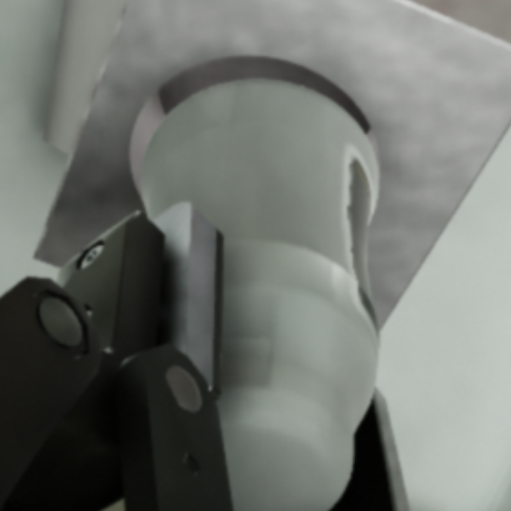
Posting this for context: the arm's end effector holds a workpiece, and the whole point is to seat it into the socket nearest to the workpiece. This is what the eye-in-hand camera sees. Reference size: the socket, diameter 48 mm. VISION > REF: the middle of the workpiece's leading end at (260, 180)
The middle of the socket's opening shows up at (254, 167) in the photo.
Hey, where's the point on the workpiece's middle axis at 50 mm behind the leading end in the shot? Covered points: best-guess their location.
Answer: (250, 372)

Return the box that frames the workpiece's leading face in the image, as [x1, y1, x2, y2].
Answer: [142, 76, 378, 271]

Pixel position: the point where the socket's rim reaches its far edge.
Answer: (238, 263)

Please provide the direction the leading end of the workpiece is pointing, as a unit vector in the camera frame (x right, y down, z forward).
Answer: [-0.02, -0.55, 0.83]

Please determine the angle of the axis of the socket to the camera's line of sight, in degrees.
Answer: 34°

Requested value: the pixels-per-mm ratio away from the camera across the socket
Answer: 4.3

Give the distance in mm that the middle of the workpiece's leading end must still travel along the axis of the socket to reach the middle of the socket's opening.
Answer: 6 mm

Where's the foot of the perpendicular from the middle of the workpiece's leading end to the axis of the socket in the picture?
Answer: (251, 183)

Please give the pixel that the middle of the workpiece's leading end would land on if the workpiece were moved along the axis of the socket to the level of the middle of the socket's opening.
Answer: (263, 164)

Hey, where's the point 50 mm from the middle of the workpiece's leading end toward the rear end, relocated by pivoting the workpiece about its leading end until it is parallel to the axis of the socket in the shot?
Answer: (228, 370)

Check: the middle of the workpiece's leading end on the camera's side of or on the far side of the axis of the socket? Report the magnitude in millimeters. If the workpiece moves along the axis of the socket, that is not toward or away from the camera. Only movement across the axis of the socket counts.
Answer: Camera's side, 1 mm

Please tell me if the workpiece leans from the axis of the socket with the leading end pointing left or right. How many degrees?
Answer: Left, 4°

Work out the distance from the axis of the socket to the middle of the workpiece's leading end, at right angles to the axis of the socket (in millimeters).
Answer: 2 mm
